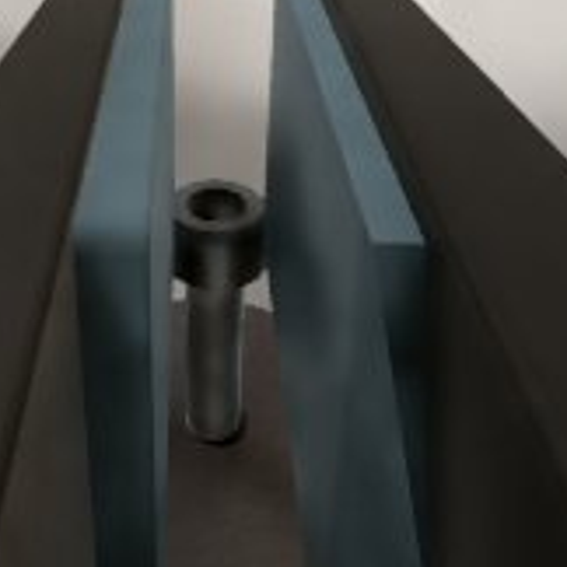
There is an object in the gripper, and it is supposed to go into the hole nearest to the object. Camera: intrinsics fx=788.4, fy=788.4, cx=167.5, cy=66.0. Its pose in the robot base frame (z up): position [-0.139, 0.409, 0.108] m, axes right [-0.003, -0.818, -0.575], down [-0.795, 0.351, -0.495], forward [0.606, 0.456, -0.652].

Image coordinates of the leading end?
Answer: (212, 421)

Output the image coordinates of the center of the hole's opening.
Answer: (217, 419)

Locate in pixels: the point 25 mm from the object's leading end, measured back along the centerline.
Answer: (216, 213)

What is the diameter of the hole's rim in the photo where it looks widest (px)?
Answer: 61 px

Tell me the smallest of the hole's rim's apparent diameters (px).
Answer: 51 px

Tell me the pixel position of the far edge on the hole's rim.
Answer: (221, 394)

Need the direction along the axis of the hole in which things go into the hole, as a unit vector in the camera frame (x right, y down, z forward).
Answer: [-0.07, 0.87, 0.49]

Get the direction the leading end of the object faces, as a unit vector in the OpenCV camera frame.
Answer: [0.01, 0.92, 0.39]

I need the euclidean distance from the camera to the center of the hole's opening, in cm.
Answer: 9.2 cm

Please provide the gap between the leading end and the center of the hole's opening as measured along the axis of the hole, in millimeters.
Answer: 2.6 mm

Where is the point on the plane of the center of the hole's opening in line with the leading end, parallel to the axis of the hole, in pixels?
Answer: (209, 437)

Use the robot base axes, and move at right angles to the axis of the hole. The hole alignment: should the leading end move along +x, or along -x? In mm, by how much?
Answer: +x, 1.9 mm

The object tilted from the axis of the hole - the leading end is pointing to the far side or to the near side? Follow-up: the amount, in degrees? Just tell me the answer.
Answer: near side, 6.1 degrees

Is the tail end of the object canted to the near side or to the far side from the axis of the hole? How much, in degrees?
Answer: far side, 6.1 degrees

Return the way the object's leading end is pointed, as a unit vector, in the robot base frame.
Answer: [-0.50, 0.49, -0.71]

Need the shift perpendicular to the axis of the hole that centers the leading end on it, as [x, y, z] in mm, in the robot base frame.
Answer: [1.9, -0.3, -1.3]

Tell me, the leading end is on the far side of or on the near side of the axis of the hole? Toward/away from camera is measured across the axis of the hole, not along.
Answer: near side

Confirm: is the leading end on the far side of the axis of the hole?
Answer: no

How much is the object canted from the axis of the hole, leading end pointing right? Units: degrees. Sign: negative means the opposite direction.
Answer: +5.4

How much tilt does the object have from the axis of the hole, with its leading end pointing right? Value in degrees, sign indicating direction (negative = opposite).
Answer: +5.4
